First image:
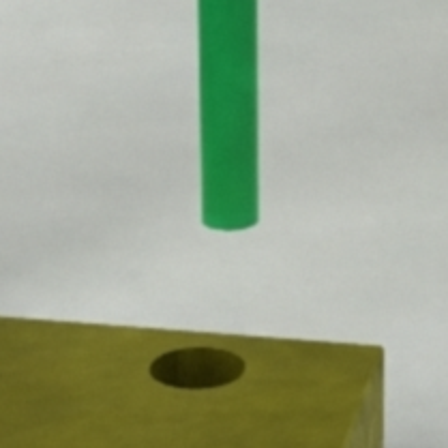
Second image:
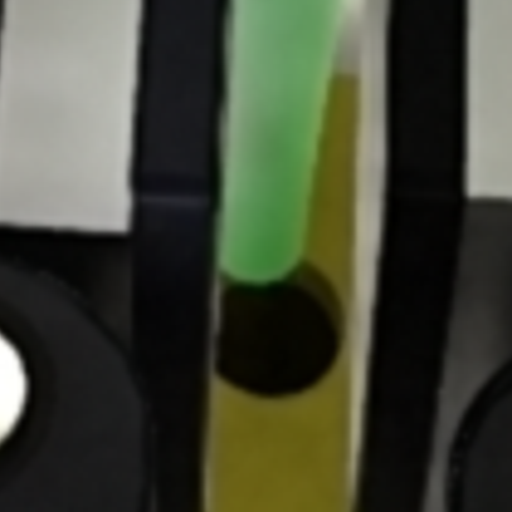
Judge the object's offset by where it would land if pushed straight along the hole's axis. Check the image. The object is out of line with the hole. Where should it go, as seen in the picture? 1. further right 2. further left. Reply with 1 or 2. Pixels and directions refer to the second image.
1
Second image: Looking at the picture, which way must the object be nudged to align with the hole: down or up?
Down
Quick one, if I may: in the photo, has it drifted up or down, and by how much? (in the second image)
Up, 4.6 mm
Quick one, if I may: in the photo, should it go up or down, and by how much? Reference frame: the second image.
Down, 4.6 mm
